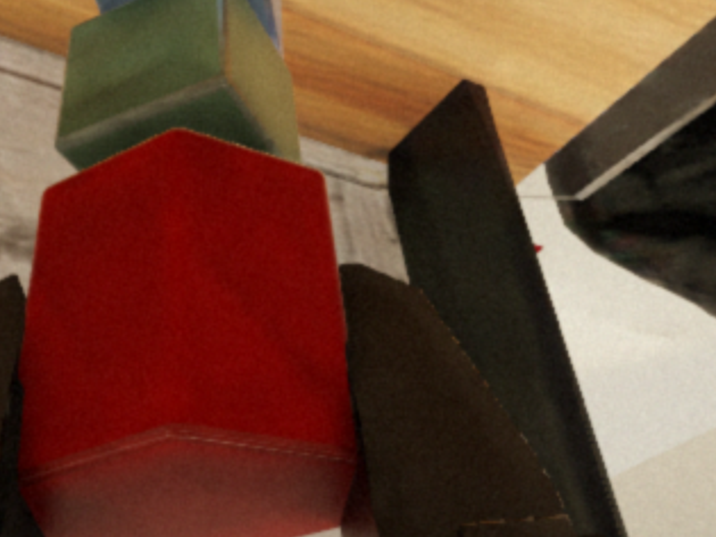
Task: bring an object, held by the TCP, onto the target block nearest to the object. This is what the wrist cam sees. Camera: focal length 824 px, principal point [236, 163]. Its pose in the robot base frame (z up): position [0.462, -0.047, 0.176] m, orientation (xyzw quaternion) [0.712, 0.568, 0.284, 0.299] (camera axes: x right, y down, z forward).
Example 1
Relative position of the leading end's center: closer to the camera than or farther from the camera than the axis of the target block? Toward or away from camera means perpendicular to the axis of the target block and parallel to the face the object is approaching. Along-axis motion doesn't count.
closer
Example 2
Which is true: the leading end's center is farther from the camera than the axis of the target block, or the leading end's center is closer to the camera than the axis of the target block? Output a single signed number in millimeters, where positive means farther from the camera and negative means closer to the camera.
-2.8
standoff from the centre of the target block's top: 12.3 mm
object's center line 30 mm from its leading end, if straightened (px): [196, 426]
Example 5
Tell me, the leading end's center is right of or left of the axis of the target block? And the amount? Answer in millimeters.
right, 0.4 mm
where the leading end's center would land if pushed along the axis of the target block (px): [187, 160]
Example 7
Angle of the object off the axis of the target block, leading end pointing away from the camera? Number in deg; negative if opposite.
-1
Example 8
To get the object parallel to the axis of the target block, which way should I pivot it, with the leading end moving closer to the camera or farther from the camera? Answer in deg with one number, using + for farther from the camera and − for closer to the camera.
1
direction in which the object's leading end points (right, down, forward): [-0.07, -0.76, 0.65]
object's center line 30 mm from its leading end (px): [198, 428]
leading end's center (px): [189, 225]
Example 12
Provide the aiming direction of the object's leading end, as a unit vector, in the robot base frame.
[-0.02, 0.00, -1.00]
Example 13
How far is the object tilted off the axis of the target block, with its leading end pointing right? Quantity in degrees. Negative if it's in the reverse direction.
0
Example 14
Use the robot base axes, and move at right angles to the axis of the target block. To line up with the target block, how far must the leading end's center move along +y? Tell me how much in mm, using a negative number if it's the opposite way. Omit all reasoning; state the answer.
-1.0
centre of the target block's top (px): [184, 172]
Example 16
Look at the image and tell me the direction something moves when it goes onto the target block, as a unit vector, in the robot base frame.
[0.00, 0.00, -1.00]
